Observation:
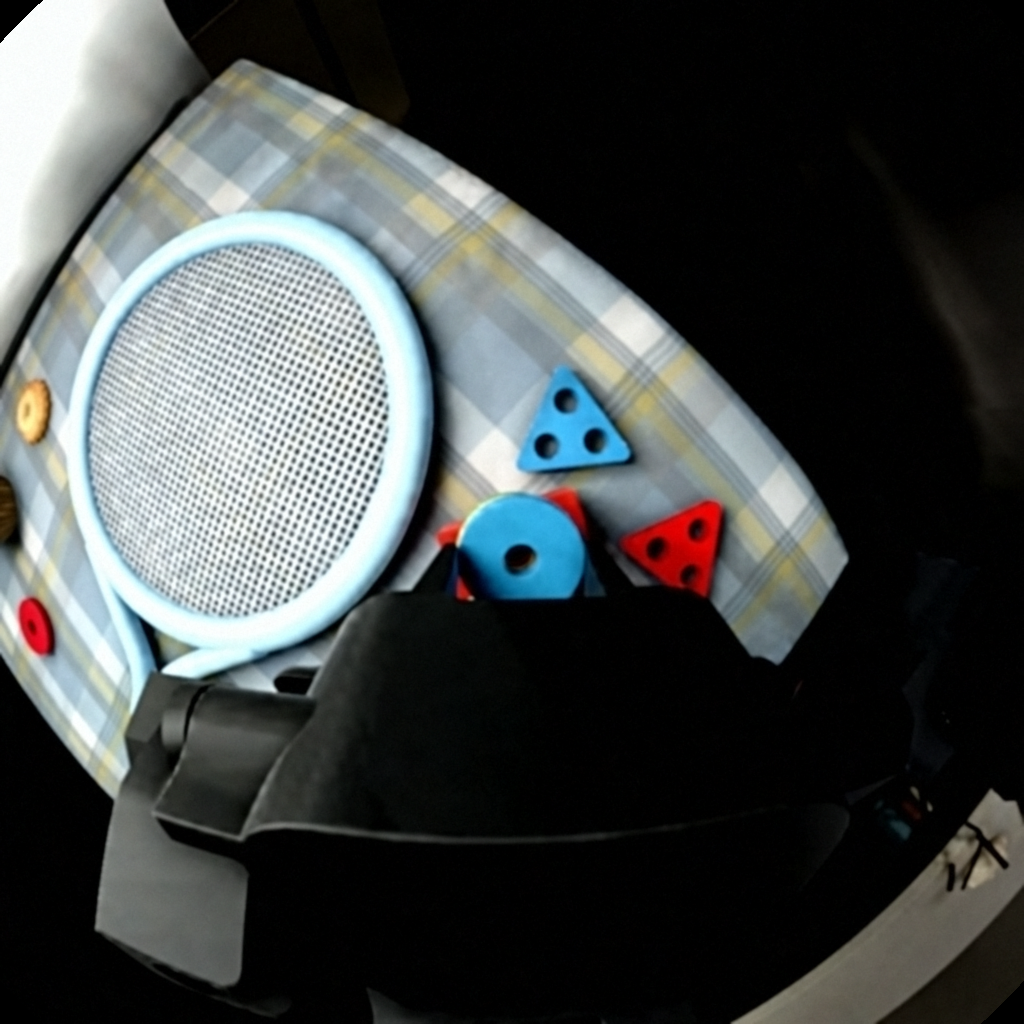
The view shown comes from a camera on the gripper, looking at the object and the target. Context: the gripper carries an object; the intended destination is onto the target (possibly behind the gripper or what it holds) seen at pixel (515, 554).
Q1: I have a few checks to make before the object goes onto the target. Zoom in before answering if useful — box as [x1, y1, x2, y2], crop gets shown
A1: [430, 420, 680, 670]
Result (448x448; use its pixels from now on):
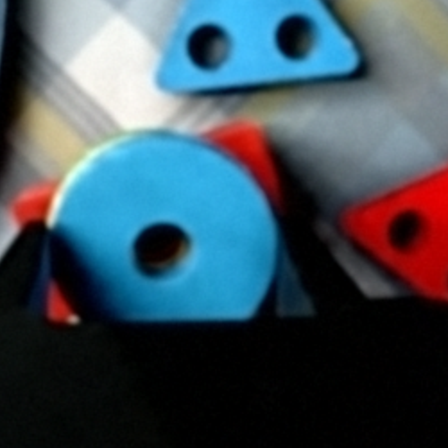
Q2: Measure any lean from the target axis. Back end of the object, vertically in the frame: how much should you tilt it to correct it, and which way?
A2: 9°, up
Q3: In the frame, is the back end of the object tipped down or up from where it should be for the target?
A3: down
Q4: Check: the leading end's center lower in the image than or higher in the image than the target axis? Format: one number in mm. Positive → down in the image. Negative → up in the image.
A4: -2
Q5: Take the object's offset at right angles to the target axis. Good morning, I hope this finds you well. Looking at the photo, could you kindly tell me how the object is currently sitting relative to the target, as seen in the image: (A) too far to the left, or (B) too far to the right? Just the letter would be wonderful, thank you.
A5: B
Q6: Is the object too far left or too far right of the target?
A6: right
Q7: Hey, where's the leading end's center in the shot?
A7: [162, 239]
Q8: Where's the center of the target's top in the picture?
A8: [153, 241]
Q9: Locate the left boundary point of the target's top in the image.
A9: [45, 241]
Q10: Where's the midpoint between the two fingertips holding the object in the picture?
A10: [155, 237]
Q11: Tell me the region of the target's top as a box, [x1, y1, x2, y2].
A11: [48, 135, 260, 343]
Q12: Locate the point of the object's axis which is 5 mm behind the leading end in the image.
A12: [163, 248]
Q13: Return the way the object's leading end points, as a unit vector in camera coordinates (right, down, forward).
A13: [-0.01, -0.26, 0.97]
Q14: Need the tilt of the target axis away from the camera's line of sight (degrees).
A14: 11
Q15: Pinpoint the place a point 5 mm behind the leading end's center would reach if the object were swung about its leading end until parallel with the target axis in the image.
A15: [163, 244]
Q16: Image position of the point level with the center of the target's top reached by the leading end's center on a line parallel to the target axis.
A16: [161, 234]
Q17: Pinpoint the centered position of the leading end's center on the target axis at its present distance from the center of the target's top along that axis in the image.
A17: [153, 246]
